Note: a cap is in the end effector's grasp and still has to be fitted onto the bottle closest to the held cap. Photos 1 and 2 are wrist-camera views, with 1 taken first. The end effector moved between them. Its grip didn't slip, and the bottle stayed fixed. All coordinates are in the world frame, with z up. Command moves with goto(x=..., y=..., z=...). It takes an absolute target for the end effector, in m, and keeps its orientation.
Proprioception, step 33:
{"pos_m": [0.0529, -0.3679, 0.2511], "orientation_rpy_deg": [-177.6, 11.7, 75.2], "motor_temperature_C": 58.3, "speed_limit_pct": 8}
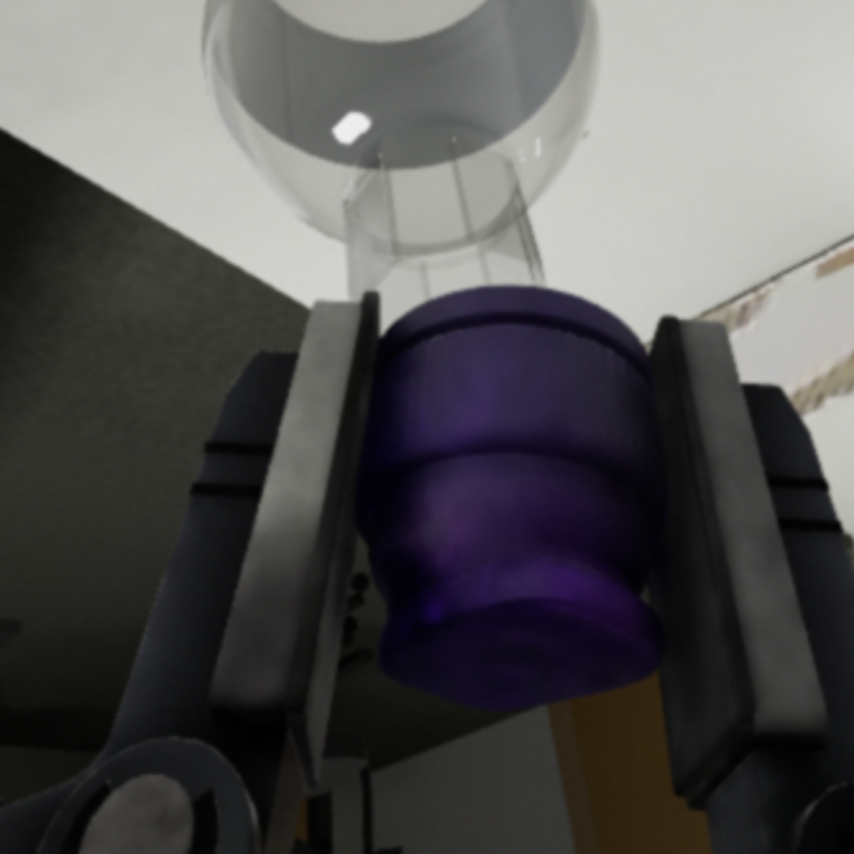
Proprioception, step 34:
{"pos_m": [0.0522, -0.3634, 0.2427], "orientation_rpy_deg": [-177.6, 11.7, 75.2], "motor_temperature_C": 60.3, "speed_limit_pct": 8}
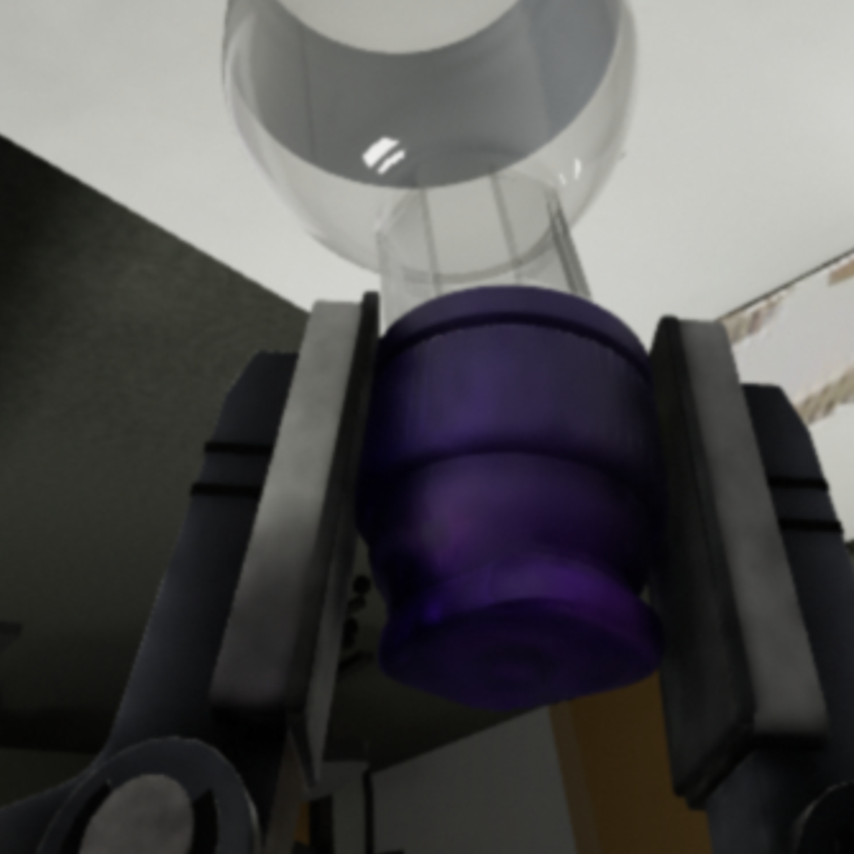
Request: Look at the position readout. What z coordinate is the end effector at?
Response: 0.2427 m
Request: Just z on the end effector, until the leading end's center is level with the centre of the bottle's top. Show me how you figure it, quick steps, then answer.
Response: Now at [0.0522, -0.3634, 0.2427]
Move by [0.0000, 0.0000, -0.0067]
x: 0.0522 + 0.0000 = 0.0522
y: -0.3634 + 0.0000 = -0.3634
z: 0.2427 - 0.0067 = 0.2360
=> goto(x=0.0522, y=-0.3634, z=0.2360)
